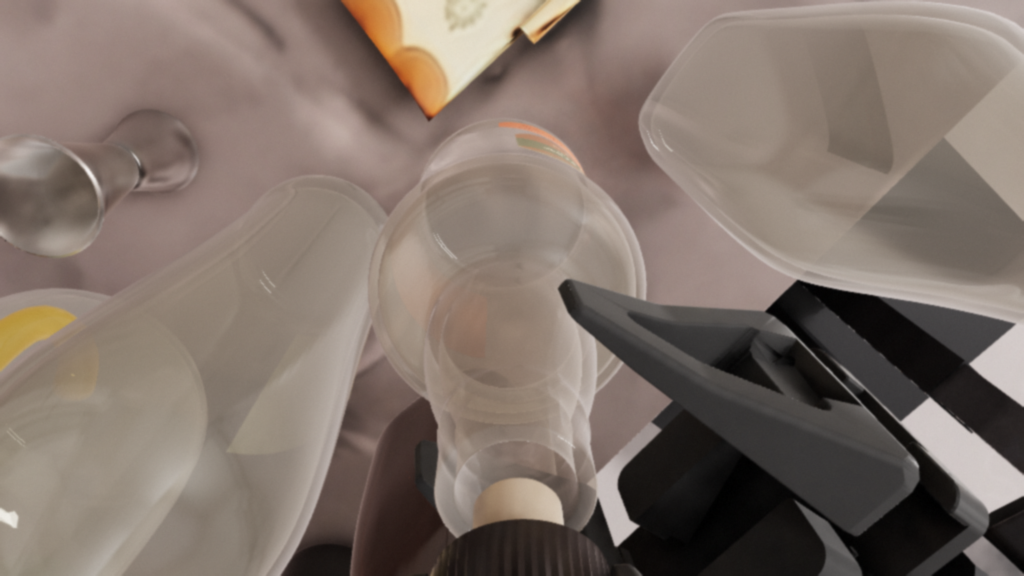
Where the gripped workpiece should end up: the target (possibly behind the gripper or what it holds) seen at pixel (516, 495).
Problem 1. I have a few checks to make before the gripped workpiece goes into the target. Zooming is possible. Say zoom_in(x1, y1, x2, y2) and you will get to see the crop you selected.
zoom_in(390, 336, 630, 576)
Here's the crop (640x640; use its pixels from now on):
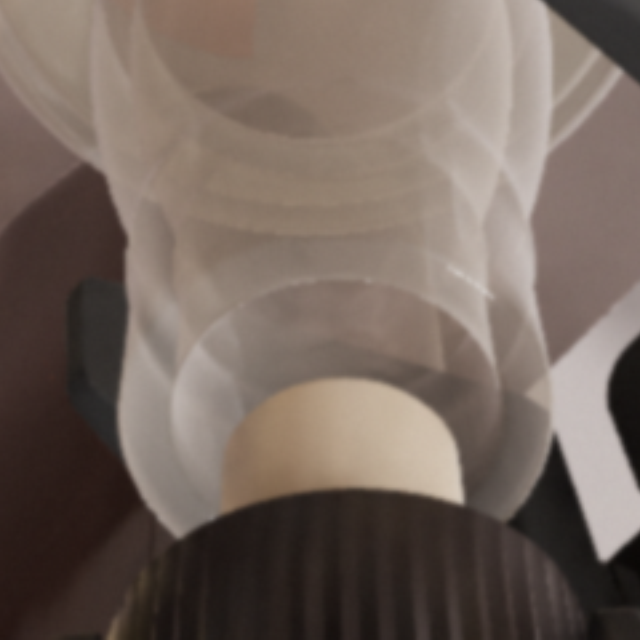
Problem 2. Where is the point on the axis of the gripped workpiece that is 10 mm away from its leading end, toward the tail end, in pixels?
(345, 583)
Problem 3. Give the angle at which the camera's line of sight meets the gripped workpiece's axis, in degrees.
47 deg
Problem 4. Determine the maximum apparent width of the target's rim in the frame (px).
335 px
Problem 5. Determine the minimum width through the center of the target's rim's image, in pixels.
273 px
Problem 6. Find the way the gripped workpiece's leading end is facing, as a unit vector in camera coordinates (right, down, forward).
[-0.03, -0.48, 0.87]
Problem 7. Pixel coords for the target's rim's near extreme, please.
(330, 283)
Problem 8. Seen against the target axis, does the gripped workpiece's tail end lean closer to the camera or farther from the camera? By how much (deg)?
Farther, 8 deg
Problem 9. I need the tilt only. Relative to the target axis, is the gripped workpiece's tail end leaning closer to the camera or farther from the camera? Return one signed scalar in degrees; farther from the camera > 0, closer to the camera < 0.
8
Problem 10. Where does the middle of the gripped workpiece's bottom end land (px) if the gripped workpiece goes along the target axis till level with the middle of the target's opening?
(337, 406)
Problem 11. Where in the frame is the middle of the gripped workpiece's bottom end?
(339, 456)
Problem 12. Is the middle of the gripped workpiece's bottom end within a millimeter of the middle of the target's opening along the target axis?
No
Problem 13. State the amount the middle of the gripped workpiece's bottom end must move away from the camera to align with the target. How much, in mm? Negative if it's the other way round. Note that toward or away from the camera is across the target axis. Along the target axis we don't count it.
1.6
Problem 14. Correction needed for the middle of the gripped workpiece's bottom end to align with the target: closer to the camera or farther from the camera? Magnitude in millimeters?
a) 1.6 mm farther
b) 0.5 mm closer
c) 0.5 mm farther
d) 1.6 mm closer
a
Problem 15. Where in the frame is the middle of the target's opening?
(337, 426)
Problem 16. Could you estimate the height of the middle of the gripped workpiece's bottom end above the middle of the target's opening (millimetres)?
5.1 mm
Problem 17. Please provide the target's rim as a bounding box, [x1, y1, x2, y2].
[169, 285, 503, 559]
